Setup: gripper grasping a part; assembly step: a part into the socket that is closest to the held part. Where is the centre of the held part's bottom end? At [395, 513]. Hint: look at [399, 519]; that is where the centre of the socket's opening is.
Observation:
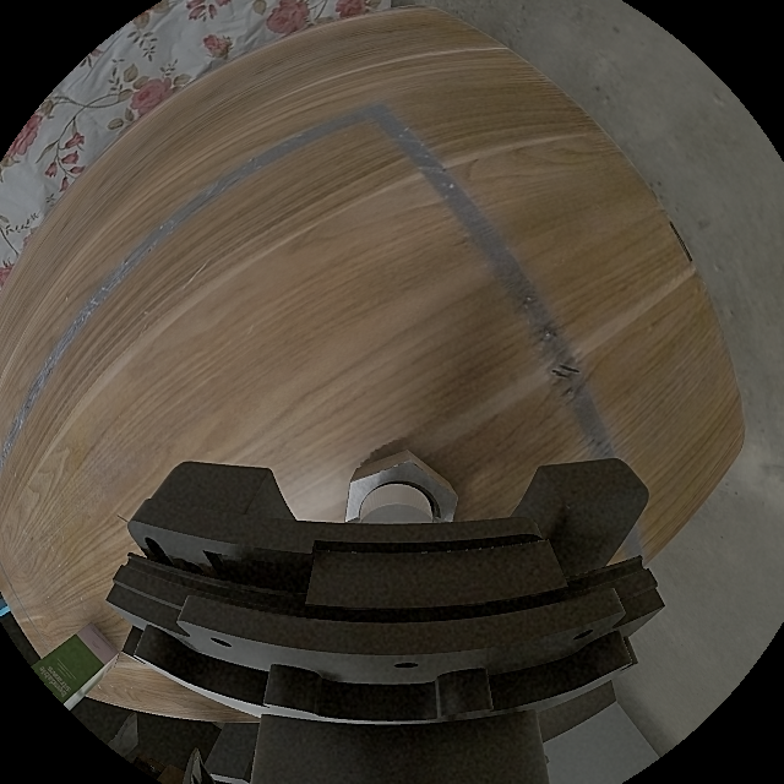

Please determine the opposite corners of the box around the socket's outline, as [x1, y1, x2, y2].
[362, 484, 437, 551]
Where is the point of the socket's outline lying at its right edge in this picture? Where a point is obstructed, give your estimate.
[437, 517]
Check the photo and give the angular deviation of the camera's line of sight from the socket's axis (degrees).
23
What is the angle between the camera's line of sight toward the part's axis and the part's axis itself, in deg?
35
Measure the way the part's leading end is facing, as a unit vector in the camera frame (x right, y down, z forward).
[-0.01, -0.22, 0.98]
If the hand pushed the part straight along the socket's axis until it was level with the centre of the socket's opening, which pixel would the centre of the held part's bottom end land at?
[395, 510]
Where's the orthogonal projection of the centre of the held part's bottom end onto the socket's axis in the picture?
[399, 523]
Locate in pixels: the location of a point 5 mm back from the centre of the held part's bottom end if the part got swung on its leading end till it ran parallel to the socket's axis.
[396, 517]
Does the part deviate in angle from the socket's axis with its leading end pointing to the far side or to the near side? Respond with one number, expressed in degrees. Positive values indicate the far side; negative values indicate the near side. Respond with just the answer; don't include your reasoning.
-13
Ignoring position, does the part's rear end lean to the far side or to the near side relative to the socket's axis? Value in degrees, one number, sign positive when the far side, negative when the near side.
13
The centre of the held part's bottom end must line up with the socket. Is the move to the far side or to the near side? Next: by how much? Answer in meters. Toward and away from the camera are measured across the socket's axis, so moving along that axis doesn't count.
0.006 m to the far side
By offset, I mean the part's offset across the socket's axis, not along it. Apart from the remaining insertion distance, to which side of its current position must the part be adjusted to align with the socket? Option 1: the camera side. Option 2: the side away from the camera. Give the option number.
2
